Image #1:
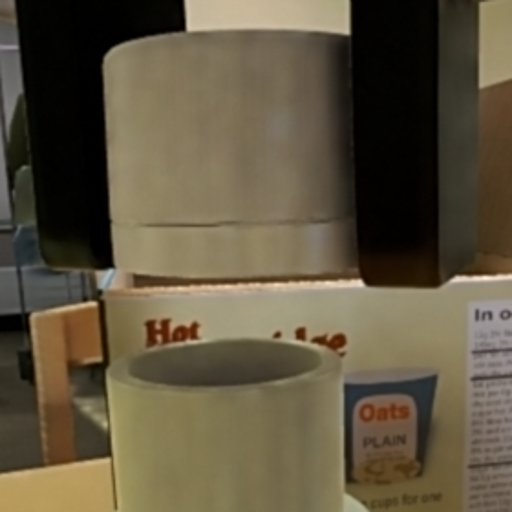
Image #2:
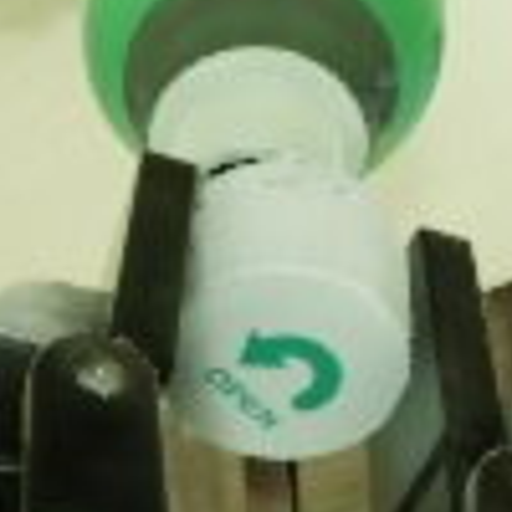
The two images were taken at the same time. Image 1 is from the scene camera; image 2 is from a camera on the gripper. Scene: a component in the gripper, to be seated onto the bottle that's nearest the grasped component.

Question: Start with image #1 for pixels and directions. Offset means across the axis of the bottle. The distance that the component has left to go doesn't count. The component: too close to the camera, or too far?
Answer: Too far
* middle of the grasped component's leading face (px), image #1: (262,259)
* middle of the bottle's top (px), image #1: (226,360)
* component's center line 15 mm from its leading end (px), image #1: (255,114)
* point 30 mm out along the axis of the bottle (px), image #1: (212,67)
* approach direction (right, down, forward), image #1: [0.02, 0.98, 0.21]
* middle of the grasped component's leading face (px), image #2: (283,262)
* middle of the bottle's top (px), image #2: (254,226)
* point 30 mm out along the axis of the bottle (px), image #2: (248,378)
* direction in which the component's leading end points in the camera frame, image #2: [-0.04, -0.57, 0.82]
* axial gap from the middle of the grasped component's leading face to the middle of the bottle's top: 10.6 mm
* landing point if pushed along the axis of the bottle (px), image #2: (284,213)
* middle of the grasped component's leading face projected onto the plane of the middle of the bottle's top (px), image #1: (265,355)
